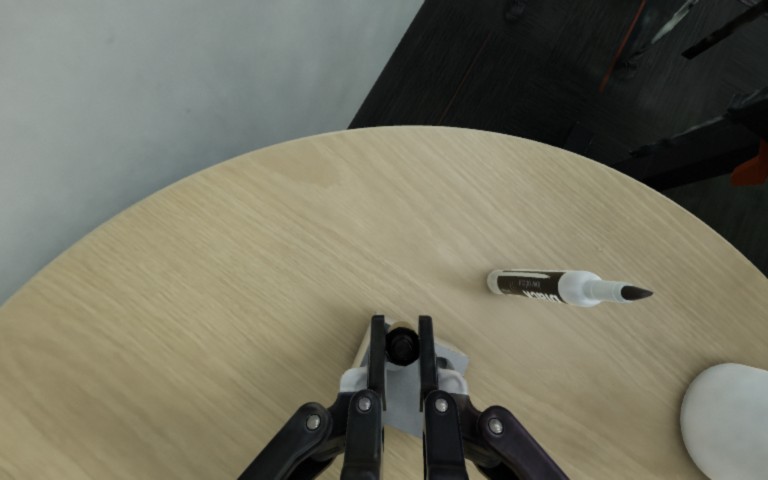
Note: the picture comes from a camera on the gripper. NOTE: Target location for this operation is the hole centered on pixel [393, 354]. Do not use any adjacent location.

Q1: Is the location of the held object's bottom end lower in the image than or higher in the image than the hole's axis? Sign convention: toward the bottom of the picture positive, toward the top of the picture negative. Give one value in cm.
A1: -1.34

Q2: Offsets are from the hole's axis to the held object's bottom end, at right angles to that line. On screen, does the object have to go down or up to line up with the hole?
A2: Down

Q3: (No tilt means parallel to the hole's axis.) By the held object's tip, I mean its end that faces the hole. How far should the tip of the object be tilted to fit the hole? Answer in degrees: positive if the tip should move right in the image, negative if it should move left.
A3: -7°

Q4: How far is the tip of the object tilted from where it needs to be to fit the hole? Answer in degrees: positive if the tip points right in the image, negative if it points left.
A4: +7°
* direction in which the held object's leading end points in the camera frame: [0.04, 0.09, 0.99]
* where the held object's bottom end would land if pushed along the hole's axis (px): (398, 330)
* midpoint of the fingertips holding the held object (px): (402, 326)
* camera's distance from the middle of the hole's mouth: 19.1 cm
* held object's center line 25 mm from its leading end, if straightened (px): (409, 347)
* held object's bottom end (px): (401, 336)
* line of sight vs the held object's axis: 12°
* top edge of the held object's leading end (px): (401, 320)

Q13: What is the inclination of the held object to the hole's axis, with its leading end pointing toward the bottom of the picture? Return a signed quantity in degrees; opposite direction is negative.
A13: -1

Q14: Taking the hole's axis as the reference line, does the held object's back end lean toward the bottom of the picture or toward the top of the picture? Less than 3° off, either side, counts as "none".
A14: none
